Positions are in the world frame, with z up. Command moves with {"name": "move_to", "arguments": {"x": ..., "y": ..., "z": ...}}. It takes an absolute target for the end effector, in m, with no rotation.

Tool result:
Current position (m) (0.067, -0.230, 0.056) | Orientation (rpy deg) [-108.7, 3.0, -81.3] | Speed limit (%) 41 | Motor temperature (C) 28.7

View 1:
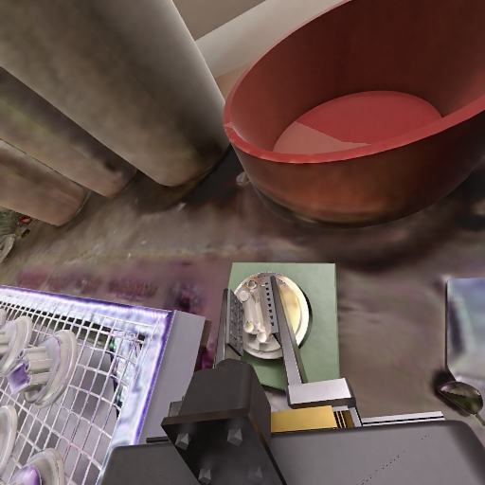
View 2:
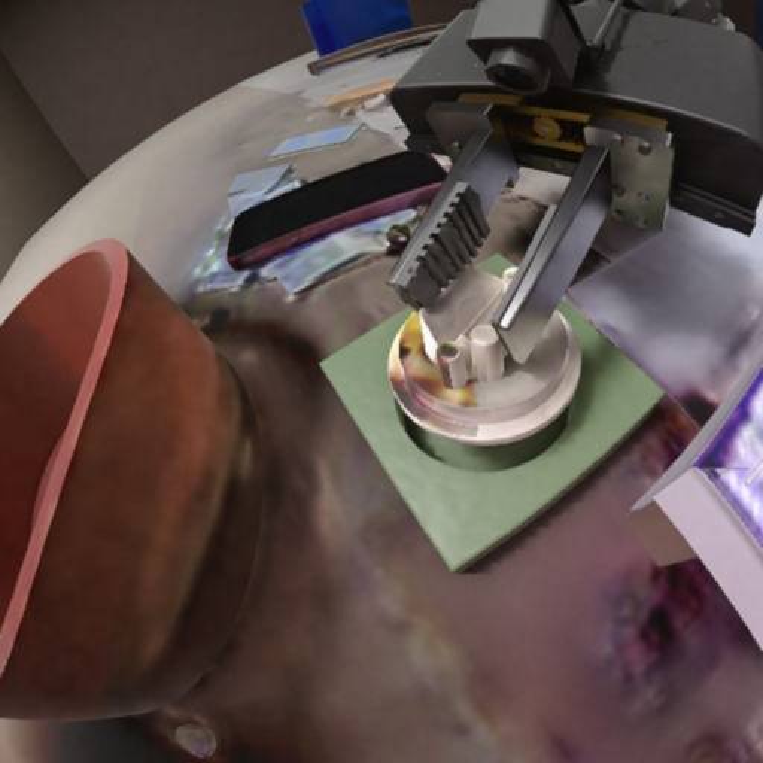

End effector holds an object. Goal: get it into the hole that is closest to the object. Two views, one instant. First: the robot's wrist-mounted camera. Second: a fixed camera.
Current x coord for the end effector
0.067 m
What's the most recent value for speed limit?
41%
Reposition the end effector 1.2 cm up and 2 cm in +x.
{"name": "move_to", "arguments": {"x": 0.087, "y": -0.230, "z": 0.068}}
